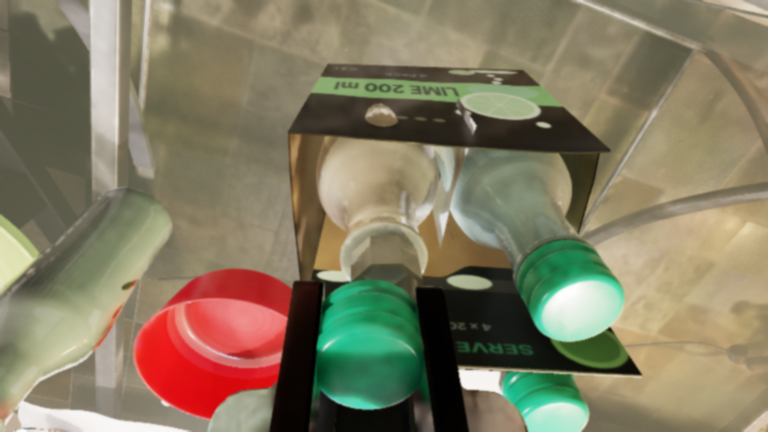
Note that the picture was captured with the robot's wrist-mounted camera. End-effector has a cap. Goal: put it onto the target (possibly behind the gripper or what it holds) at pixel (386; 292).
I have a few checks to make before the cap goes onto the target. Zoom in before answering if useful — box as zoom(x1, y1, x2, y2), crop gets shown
zoom(260, 210, 470, 420)
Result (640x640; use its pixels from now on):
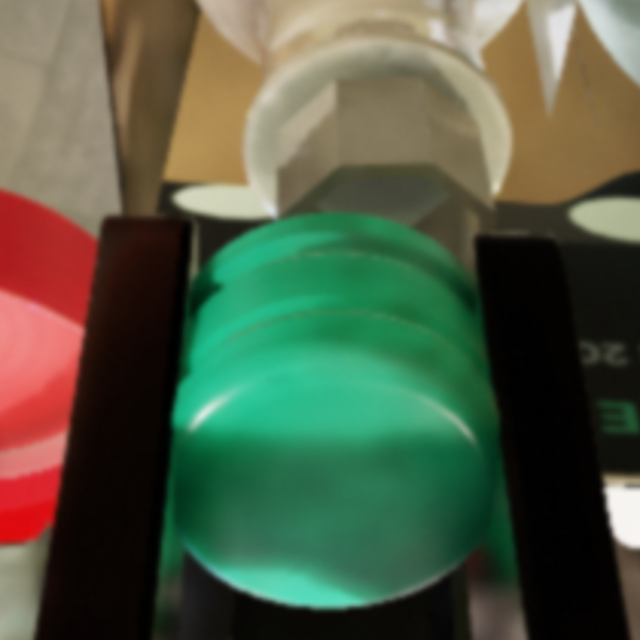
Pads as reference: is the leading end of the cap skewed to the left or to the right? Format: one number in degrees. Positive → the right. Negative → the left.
0
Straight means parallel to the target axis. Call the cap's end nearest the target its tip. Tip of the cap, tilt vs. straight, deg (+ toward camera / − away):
-3°
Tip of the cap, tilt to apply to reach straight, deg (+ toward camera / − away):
3°
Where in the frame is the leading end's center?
(332, 338)
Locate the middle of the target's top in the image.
(385, 251)
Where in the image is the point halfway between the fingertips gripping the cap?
(330, 292)
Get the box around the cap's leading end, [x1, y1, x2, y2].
[174, 209, 488, 453]
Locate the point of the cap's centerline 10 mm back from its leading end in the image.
(333, 427)
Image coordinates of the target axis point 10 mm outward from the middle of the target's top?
(392, 332)
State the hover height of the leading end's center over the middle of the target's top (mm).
10.2
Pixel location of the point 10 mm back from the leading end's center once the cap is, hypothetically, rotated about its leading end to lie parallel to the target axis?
(334, 433)
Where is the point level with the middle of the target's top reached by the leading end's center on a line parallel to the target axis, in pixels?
(330, 255)
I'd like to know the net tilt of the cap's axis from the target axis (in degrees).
3
